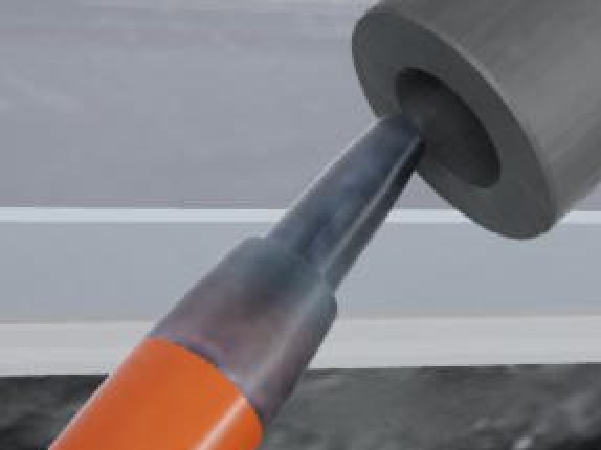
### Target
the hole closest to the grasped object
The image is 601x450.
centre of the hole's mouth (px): (446, 128)
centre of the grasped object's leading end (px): (413, 120)
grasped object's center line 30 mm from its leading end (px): (239, 340)
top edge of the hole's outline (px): (399, 71)
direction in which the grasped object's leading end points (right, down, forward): [0.53, -0.63, 0.57]
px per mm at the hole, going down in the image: 10.3
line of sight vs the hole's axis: 66°
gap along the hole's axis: 0.13 cm
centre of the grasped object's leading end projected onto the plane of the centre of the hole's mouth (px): (422, 113)

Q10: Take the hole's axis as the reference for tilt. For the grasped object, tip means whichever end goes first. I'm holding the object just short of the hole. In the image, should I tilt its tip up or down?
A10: Down

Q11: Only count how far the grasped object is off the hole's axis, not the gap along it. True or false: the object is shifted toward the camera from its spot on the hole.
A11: False

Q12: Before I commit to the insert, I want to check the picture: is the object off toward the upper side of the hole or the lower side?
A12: It's off toward the upper side in the picture.

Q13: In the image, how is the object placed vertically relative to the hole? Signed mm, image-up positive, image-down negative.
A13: +2.6 mm

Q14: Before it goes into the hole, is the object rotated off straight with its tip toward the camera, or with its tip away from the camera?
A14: It's rotated with its tip away from the camera.

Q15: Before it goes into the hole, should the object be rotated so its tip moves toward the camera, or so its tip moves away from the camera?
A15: It should be rotated so its tip moves toward the camera.
